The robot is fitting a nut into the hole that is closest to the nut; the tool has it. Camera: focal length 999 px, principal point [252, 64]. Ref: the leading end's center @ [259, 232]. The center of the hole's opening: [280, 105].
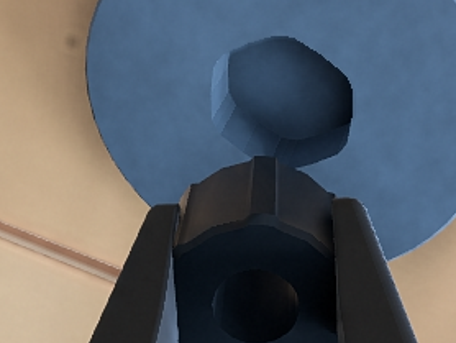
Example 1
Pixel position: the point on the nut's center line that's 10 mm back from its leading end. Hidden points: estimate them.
[257, 277]
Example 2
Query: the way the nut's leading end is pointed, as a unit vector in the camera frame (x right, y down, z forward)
[0.03, -0.35, 0.94]
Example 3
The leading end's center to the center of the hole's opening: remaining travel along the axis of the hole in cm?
3.1 cm
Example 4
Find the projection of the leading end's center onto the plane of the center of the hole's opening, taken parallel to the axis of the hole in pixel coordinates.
[311, 111]
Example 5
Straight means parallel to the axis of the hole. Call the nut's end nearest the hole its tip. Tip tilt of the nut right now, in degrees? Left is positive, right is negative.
+10°
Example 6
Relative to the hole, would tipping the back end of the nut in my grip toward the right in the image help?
No
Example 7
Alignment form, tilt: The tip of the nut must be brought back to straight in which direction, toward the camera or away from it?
The tip must be brought back 10° toward the camera.
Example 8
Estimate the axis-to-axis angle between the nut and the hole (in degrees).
14
